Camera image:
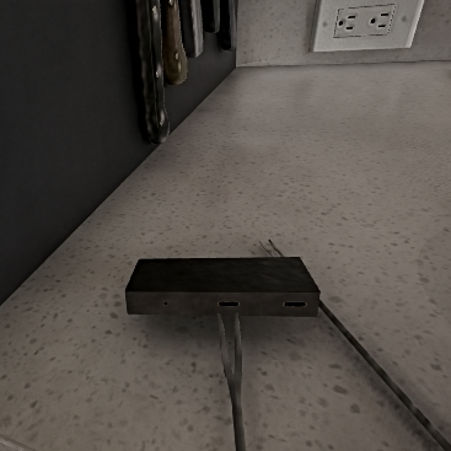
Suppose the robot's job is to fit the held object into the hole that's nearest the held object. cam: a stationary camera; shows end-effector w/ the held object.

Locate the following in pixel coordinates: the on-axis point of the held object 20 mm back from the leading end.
(231,358)
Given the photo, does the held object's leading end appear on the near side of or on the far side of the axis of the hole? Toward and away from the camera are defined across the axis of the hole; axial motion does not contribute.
Near side
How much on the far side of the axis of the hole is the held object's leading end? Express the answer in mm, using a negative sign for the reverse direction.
-7
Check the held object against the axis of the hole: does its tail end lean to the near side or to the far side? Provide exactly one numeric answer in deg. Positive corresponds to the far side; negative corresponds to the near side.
10.0
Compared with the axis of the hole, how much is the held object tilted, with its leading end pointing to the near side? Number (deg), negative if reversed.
10.0
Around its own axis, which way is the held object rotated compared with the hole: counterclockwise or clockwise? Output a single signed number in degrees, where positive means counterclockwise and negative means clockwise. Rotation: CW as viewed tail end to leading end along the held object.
2.4
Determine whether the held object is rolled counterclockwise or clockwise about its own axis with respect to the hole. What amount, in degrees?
2.4 degrees counterclockwise
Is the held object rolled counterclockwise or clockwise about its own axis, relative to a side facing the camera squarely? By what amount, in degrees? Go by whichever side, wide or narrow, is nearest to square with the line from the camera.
3.0 degrees clockwise
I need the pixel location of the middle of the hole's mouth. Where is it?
(228,303)
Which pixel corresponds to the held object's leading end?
(227,313)
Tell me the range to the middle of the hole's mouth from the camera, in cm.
14.8 cm
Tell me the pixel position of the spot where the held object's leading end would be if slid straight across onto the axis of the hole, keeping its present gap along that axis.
(231,329)
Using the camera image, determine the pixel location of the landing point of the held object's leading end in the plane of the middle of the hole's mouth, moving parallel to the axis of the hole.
(225,289)
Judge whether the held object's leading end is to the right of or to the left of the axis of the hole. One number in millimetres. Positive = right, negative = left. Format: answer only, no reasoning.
-1
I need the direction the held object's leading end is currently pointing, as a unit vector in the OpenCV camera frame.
[0.12, -0.55, 0.83]
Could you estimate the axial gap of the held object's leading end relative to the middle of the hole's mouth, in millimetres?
18
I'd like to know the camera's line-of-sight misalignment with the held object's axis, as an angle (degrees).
41.6
